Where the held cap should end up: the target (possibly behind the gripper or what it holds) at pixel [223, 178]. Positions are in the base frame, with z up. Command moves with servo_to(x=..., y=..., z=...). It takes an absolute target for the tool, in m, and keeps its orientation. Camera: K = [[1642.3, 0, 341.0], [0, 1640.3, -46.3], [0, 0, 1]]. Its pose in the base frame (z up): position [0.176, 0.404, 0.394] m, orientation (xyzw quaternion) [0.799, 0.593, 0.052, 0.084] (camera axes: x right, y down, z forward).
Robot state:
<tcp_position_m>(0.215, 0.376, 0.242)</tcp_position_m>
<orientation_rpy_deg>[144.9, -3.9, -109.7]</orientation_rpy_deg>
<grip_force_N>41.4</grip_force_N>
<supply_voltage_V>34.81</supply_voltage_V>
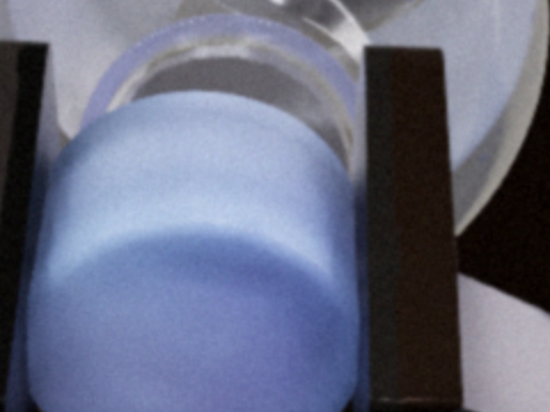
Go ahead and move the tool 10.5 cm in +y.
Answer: servo_to(x=0.215, y=0.481, z=0.242)
